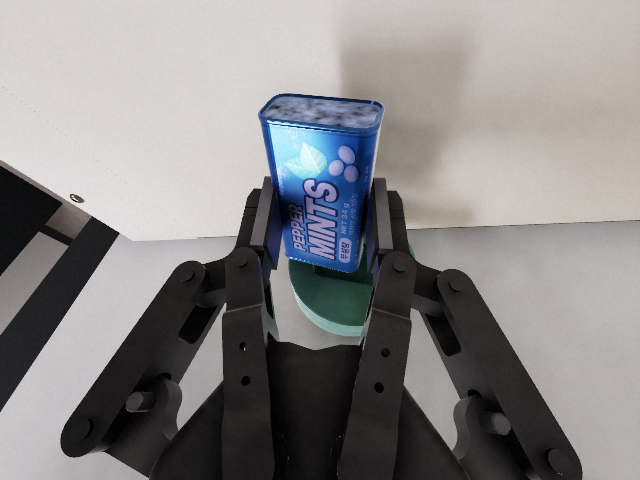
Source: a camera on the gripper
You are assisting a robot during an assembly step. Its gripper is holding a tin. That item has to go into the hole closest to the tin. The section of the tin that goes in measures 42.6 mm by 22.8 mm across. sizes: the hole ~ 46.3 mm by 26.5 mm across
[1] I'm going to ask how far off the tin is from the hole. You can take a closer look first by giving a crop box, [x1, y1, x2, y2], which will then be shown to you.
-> [170, 60, 430, 320]
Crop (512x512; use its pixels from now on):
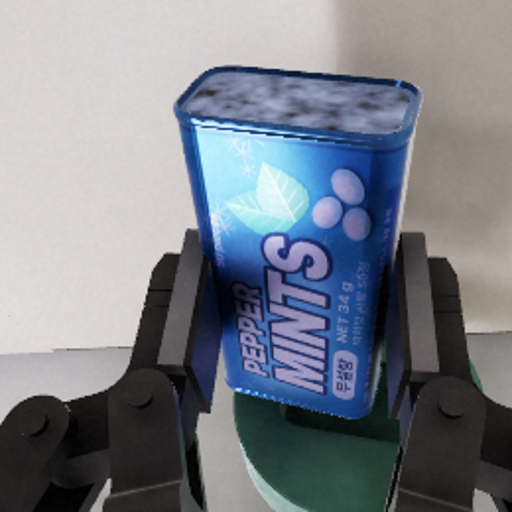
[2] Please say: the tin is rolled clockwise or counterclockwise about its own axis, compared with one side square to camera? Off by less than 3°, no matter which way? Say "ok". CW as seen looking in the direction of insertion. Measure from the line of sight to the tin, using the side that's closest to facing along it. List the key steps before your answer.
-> Across its leading end, its midline runs from (232, 358) to (377, 391)
Square to the camera, that would run from (227, 373) to (378, 374)
So it's rolled about 16° clockwise
Answer: clockwise
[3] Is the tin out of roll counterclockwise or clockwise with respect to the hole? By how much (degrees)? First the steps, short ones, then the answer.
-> Across its leading end, its midline runs from (232, 358) to (377, 391)
Matched to the hole, that would run from (230, 363) to (378, 385)
So it's rolled about 5° clockwise
Answer: clockwise, 5°
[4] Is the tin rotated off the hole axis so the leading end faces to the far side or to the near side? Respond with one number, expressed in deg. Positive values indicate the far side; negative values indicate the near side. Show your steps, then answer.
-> If it were straight, the tin would be seen about 29° from end-on
It's seen about 39° from end-on
Its rear end leans 39 - 29 = 10° to the far side, so its leading end points to the near side
Answer: -10
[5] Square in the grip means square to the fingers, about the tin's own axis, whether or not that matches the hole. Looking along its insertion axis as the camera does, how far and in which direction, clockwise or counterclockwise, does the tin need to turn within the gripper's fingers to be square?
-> It needs to turn 13° counterclockwise in the fingers.
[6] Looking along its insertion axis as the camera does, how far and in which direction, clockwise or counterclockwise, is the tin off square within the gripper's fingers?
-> It's 13° clockwise off square in the fingers.
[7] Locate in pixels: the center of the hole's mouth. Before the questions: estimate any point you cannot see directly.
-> (358, 395)
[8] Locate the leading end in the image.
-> (302, 374)
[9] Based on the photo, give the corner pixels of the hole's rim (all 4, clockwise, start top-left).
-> (292, 347), (438, 370), (432, 449), (274, 421)
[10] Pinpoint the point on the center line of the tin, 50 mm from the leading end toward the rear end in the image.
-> (303, 227)
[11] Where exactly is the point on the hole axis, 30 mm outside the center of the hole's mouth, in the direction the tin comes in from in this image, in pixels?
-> (368, 342)
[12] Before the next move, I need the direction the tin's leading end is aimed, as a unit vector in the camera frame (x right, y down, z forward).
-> [0.01, 0.65, 0.76]
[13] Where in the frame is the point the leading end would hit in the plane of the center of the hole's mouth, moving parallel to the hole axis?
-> (302, 395)
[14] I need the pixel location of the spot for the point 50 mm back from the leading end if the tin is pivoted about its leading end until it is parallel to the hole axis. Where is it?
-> (301, 255)
